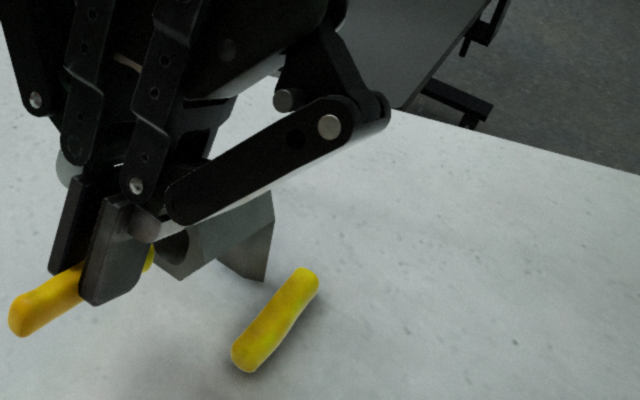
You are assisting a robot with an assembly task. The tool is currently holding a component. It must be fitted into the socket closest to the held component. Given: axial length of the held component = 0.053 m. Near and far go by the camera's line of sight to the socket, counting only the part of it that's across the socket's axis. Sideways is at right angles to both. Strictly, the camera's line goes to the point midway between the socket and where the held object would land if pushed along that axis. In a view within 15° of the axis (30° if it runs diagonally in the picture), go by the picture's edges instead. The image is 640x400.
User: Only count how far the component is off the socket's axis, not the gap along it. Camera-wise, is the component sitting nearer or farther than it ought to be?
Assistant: farther
